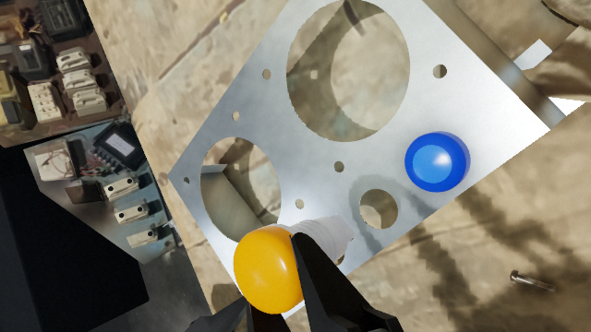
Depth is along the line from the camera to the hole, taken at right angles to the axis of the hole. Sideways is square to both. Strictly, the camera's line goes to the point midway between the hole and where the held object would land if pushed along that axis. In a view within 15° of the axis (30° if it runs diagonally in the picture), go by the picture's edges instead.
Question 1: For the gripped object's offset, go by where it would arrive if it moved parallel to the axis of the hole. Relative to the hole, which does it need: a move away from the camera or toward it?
away
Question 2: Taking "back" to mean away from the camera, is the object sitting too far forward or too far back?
too far forward
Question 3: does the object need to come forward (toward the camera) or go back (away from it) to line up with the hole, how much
back, 5.0 mm
